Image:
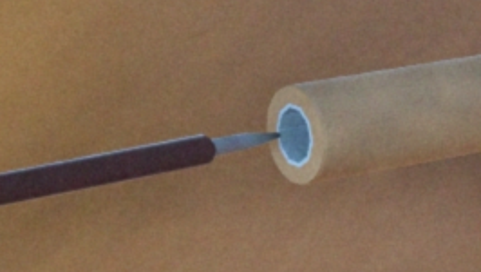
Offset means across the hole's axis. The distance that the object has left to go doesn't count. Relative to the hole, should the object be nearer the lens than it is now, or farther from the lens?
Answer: Nearer

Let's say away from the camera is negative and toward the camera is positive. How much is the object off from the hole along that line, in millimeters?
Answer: -2 mm
